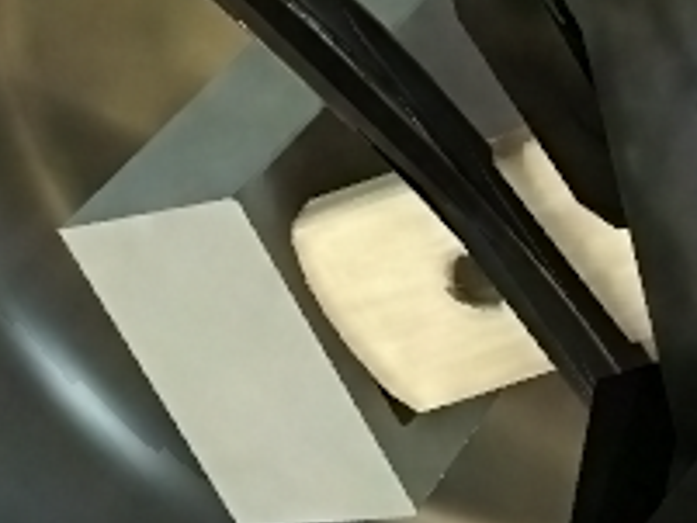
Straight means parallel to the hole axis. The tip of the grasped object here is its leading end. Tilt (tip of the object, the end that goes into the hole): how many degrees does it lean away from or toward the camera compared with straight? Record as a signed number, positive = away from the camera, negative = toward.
-2°
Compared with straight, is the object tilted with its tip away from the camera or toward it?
It's tilted with its tip toward the camera.
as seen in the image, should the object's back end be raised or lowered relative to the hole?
it should be lowered.
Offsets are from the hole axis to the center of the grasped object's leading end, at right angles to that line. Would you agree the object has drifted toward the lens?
Yes
